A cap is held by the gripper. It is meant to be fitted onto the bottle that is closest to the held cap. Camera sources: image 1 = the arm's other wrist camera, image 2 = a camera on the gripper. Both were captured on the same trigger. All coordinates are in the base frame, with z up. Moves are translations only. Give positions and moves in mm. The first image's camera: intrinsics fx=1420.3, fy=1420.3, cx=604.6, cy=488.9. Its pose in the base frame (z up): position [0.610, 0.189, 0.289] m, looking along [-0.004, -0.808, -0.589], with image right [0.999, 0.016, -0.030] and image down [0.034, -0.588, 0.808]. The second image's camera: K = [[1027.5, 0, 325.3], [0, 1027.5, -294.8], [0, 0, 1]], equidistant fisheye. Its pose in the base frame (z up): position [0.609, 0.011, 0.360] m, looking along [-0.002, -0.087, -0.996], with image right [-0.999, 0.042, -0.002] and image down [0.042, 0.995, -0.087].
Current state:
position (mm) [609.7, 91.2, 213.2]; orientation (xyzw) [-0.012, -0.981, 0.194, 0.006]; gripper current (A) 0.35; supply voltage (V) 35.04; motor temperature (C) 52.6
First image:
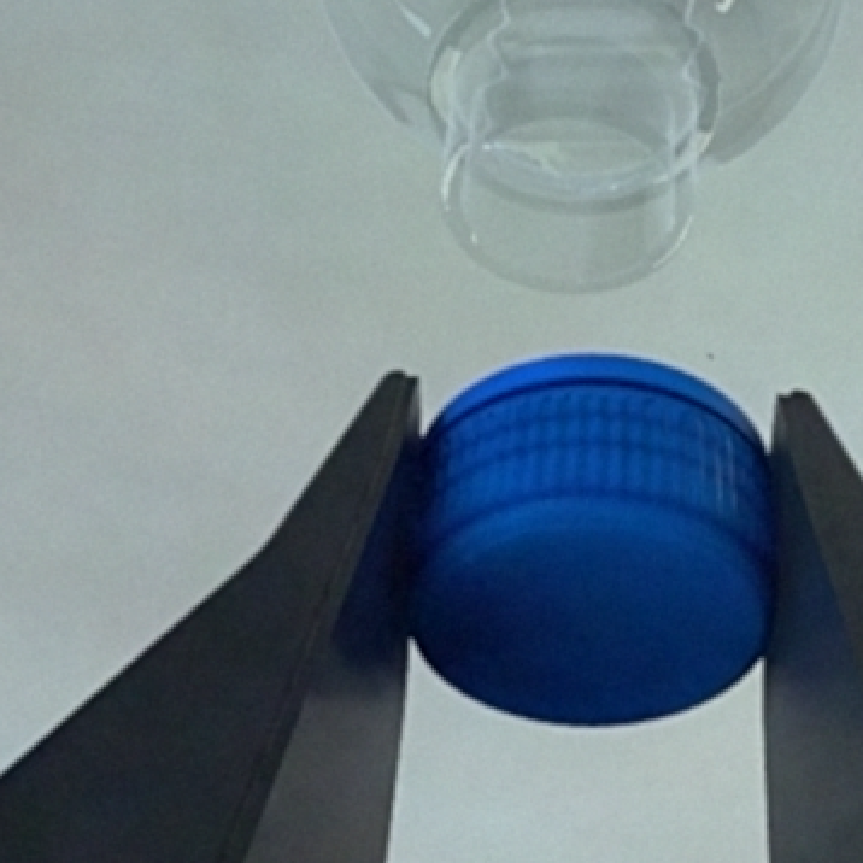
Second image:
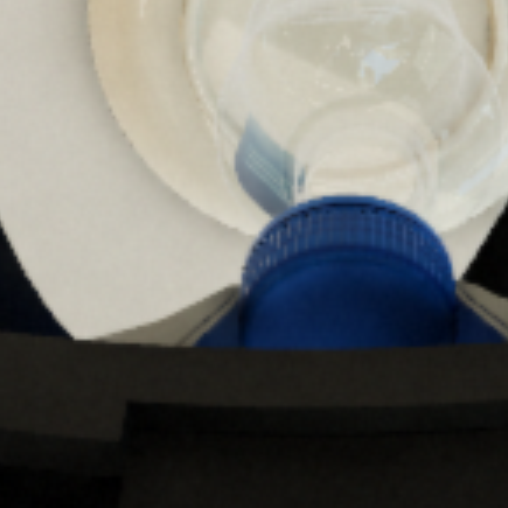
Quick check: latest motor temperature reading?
52.6 C
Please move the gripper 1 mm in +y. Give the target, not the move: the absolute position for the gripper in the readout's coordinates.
[609.7, 92.2, 213.2]
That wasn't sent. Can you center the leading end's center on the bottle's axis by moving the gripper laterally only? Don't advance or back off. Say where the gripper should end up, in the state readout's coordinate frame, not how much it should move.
[605.9, 92.2, 213.2]
